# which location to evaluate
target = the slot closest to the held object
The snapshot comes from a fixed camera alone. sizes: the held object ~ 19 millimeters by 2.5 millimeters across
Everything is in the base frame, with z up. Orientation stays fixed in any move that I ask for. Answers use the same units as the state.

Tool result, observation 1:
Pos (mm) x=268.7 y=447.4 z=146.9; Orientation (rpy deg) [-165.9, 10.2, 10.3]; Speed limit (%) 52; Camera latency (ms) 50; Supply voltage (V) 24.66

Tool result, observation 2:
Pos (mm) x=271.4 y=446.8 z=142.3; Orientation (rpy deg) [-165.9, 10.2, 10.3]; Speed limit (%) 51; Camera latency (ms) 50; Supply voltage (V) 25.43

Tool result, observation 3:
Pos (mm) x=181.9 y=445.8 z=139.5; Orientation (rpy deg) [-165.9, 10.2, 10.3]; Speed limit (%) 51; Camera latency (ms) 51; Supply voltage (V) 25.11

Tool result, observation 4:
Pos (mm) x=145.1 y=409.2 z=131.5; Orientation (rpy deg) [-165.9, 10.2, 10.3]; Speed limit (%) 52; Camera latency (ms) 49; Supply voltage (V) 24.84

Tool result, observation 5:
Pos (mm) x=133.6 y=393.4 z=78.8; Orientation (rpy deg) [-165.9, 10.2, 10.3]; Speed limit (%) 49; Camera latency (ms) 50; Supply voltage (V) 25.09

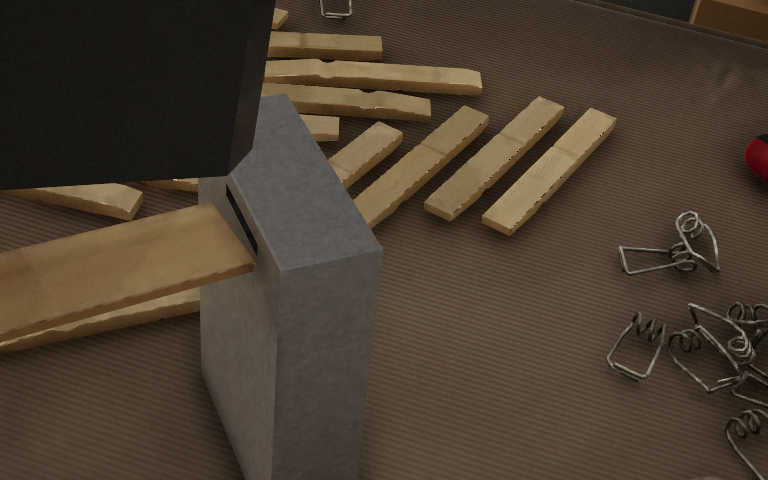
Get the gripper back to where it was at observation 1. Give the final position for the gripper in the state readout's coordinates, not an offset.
x=268.7 y=447.4 z=146.9
